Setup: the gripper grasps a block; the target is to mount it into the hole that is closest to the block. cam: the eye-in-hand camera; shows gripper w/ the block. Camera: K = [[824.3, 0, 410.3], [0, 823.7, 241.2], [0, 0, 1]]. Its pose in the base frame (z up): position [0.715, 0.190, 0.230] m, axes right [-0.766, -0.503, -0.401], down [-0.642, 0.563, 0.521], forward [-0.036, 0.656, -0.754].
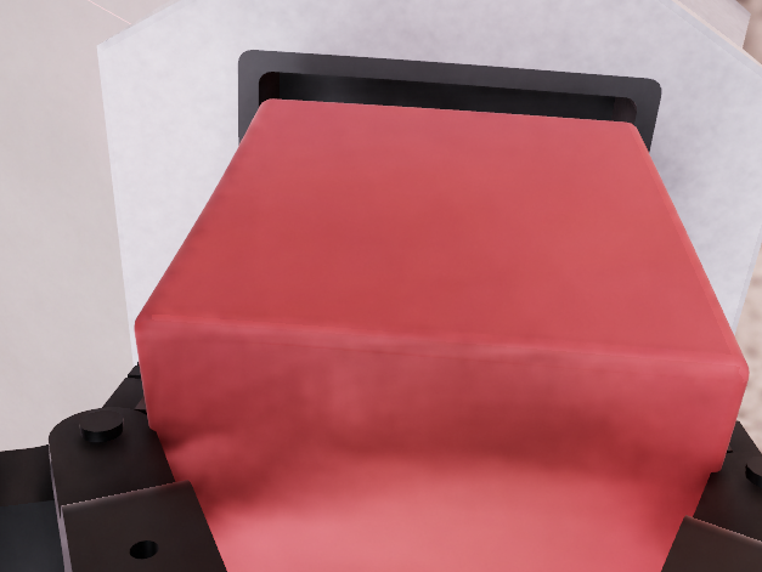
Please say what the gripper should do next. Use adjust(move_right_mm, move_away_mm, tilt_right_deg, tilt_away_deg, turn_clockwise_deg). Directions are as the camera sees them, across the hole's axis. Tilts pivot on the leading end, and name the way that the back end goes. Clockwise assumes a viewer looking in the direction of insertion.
adjust(-0.7, 1.8, -1, -3, 0)
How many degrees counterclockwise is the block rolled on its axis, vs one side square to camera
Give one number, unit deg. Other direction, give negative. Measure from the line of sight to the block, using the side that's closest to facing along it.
-2
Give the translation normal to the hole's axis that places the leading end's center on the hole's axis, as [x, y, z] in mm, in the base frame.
[-0.4, 1.8, 0.5]
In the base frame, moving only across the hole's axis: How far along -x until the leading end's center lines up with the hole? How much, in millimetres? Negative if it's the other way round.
0
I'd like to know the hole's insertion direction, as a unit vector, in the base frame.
[0.22, 0.30, -0.93]
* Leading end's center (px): [434, 267]
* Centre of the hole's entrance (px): [431, 253]
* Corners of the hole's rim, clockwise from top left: [254, 69], [639, 98], [579, 406], [263, 379]
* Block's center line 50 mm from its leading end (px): [427, 439]
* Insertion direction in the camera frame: [0.06, -0.46, 0.89]
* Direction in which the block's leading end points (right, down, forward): [0.05, -0.51, 0.86]
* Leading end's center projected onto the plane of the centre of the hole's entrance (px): [435, 246]
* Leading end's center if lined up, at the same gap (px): [430, 274]
